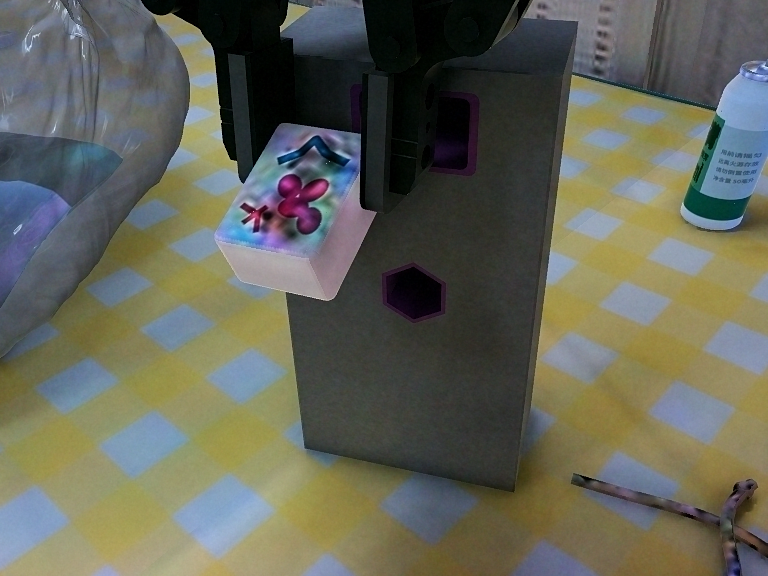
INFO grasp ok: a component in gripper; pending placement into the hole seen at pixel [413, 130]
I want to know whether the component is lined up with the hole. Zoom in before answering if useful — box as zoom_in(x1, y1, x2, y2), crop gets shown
zoom_in(160, 0, 580, 420)
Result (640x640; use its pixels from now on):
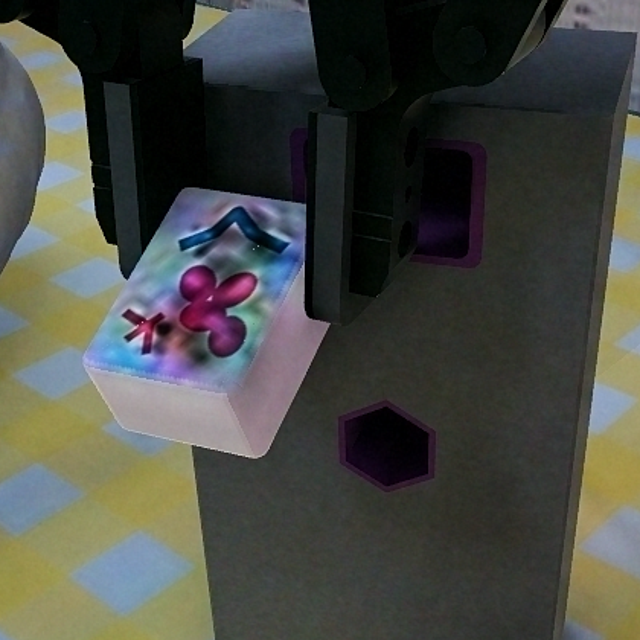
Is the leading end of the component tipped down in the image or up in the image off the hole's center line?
Up
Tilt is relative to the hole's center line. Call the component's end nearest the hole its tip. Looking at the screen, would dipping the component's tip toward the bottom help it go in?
Yes
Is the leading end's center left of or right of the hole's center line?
Left
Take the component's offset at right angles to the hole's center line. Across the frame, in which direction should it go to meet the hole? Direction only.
right
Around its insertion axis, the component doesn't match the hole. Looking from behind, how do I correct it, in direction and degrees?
Clockwise by 3°
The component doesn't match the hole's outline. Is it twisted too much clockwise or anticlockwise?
anticlockwise
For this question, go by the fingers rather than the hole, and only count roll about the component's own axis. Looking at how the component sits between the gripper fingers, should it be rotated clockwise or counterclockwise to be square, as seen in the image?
Clockwise
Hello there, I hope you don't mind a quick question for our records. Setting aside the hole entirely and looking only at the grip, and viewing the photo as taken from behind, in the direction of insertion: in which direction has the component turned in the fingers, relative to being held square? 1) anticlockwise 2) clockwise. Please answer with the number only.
1
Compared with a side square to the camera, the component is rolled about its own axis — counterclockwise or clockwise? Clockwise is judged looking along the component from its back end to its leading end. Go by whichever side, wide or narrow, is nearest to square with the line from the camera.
Counterclockwise
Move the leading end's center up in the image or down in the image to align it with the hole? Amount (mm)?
5 mm up
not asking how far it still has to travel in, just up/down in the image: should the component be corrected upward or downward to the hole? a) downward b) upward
b
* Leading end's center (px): (269, 231)
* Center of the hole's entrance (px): (386, 198)
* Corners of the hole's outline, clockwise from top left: (302, 136), (473, 151), (468, 259), (307, 242)
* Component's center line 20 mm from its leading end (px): (223, 312)
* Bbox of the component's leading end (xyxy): [182, 181, 353, 281]
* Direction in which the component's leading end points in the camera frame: [0.37, -0.80, 0.47]
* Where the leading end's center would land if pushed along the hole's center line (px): (285, 211)
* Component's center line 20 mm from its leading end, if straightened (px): (230, 281)
